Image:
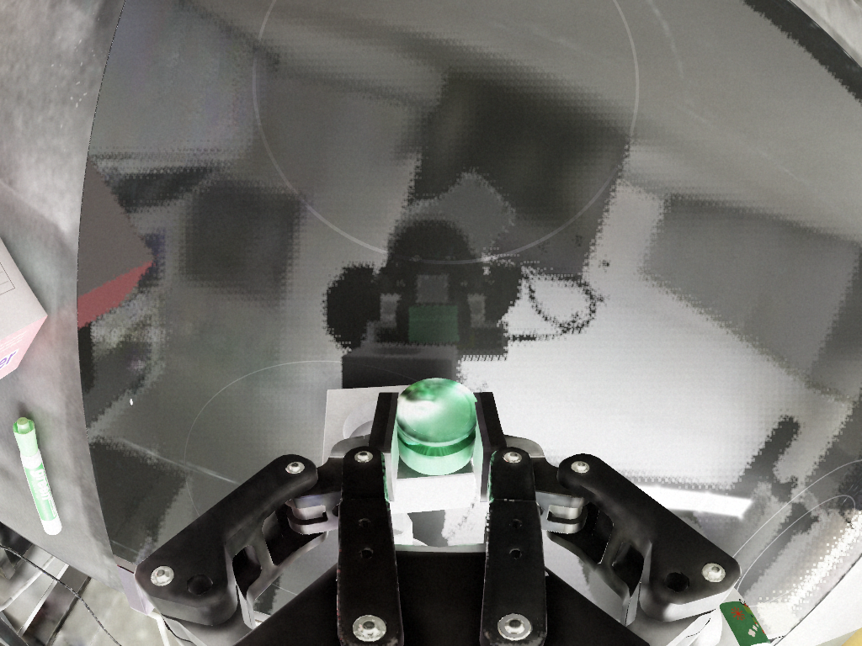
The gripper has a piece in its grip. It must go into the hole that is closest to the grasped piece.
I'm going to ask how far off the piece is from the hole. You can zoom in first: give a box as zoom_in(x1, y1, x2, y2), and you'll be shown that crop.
zoom_in(290, 300, 610, 620)
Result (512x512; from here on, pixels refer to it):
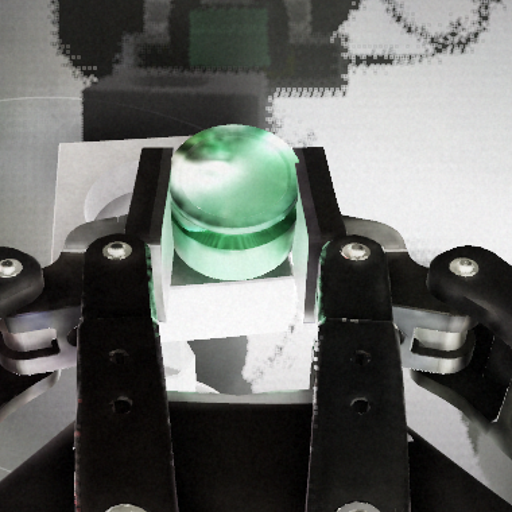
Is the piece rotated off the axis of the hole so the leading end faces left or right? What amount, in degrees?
right, 1°
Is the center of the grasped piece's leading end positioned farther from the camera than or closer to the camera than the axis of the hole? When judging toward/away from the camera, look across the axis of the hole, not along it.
closer
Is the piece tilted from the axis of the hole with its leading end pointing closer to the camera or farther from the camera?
farther
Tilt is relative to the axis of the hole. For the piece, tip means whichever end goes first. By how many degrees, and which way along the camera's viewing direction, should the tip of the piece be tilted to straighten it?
3° toward the camera
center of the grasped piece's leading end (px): (233, 226)
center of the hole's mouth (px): (146, 204)
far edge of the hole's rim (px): (147, 159)
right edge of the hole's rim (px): (209, 202)
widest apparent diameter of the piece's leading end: 128 px
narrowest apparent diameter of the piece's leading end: 104 px
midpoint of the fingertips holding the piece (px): (233, 183)
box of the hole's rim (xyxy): [84, 160, 209, 254]
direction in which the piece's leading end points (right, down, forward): [0.01, 0.77, 0.63]
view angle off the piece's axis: 36°
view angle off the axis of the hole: 41°
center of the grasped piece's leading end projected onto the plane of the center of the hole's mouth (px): (232, 237)
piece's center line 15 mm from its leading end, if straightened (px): (234, 184)
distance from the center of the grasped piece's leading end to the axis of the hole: 23.8 mm
